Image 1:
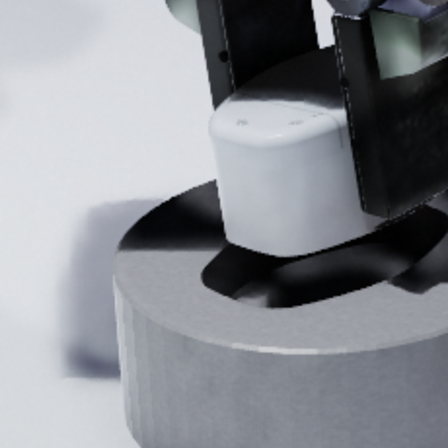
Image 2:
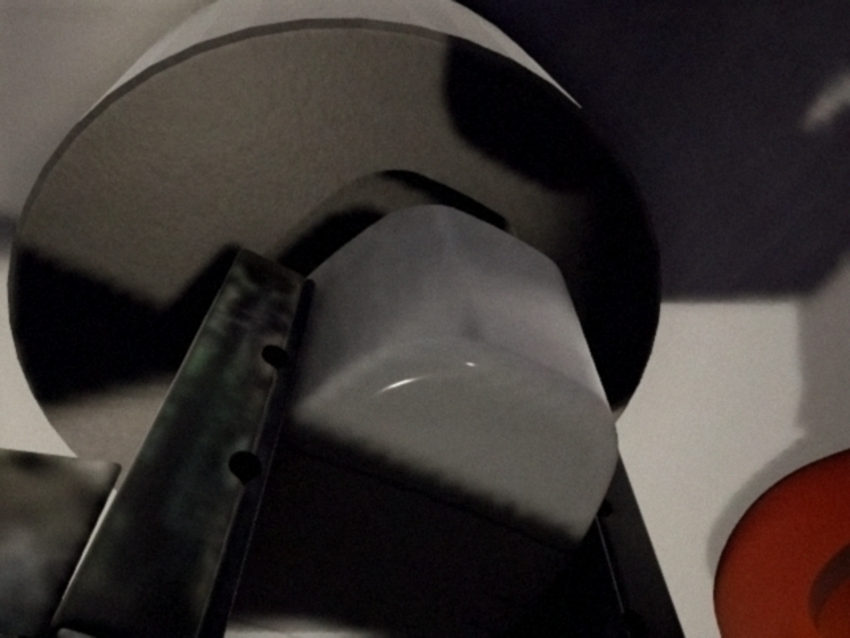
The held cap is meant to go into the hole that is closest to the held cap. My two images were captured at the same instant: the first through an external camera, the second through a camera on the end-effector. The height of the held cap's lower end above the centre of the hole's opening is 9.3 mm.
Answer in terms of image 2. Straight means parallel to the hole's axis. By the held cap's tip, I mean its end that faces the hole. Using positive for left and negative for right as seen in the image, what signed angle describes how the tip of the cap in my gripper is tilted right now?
-5°
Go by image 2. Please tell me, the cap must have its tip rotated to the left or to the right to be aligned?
To the left.
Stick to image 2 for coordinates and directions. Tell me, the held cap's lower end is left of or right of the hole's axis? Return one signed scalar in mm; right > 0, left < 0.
3.2
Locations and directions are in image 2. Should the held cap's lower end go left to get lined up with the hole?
Yes
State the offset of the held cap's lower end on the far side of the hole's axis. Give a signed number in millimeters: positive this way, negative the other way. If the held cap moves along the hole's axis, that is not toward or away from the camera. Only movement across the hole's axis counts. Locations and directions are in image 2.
-1.5
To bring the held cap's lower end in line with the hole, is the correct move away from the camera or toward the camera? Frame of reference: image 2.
Away
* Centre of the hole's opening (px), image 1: [327, 249]
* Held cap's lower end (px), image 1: [344, 199]
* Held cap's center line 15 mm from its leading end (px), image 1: [332, 121]
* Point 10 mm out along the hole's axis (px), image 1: [324, 198]
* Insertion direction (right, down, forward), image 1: [0.06, 0.92, 0.40]
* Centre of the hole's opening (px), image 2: [354, 358]
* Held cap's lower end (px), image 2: [384, 396]
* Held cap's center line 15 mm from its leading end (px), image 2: [379, 504]
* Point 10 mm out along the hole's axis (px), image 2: [356, 414]
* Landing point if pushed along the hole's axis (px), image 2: [379, 346]
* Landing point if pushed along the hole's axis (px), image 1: [346, 246]
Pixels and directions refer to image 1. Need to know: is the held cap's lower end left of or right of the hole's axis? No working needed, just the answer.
Right
